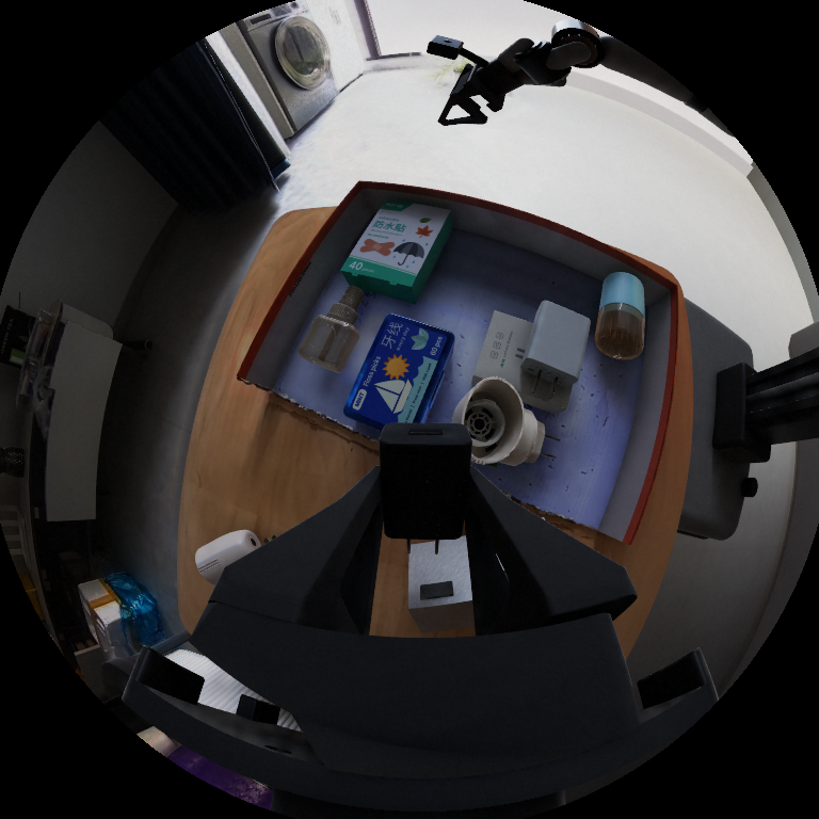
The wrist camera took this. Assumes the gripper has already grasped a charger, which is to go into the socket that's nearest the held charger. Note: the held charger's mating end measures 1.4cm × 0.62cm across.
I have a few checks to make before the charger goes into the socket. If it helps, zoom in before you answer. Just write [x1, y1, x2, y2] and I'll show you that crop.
[320, 440, 530, 650]
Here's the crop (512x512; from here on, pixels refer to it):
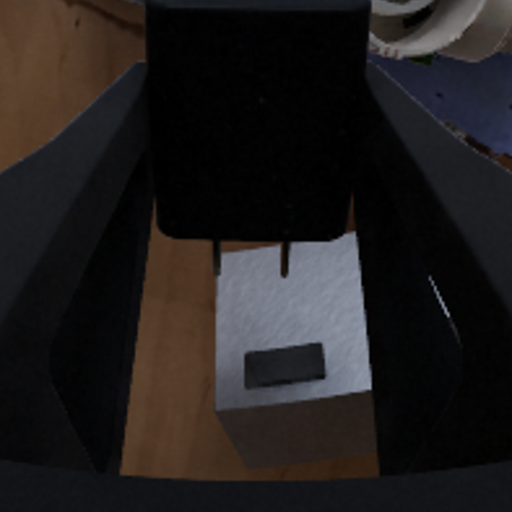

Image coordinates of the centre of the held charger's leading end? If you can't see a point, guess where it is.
(250, 267)

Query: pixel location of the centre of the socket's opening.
(284, 365)

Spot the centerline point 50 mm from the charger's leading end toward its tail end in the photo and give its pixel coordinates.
(256, 36)

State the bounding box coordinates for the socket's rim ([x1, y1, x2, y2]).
[244, 341, 326, 389]

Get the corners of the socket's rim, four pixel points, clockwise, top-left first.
(244, 352), (322, 341), (326, 379), (244, 389)

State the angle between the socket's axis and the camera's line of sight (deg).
31.2°

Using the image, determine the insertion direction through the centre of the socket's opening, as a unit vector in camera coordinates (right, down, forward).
[0.23, 0.89, 0.39]

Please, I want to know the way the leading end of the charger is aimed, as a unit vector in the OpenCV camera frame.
[0.00, 0.95, 0.31]

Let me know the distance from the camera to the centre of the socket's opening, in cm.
16.9 cm

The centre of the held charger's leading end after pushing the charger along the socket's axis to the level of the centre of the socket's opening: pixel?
(283, 360)

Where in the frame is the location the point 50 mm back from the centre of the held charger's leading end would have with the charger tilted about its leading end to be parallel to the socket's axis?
(182, 61)

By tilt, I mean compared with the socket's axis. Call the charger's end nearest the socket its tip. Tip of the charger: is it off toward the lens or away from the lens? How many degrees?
Toward the lens, 3.2°

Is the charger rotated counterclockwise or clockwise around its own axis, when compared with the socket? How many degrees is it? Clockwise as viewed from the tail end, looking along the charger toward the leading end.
Clockwise, 1.6°

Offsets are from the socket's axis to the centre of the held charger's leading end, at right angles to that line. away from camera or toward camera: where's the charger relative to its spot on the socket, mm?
away from camera, 2 mm

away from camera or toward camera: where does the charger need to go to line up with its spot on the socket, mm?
toward camera, 2 mm

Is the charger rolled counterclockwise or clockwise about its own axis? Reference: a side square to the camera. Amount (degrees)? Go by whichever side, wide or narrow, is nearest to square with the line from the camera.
Counterclockwise, 0.4°
